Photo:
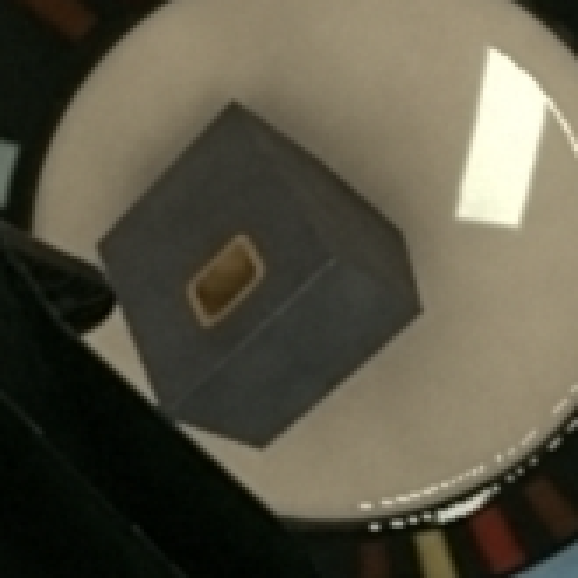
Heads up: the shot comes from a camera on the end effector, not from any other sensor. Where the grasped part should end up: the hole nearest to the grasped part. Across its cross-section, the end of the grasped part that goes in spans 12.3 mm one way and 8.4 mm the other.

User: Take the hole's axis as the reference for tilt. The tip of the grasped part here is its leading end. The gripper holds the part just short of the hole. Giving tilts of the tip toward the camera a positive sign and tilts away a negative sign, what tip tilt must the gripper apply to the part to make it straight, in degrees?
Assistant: +12°

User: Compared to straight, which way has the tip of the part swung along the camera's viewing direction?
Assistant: Away from the camera

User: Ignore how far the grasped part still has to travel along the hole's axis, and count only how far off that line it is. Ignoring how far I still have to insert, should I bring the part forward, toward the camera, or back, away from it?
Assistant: I should bring it back.

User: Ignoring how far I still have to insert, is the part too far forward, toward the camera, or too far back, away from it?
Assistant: It's too far forward.

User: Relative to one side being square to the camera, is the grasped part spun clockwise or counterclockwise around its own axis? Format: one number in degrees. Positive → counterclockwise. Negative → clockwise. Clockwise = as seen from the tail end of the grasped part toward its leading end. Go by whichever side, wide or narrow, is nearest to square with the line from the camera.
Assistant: -34
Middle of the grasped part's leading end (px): (97, 307)
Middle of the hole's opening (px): (224, 281)
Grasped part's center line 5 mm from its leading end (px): (80, 300)
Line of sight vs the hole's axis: 46°
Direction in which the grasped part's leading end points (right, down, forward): [0.62, 0.31, 0.72]
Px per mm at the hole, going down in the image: 5.0
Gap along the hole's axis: 29.6 mm
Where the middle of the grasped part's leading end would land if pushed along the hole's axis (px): (206, 353)
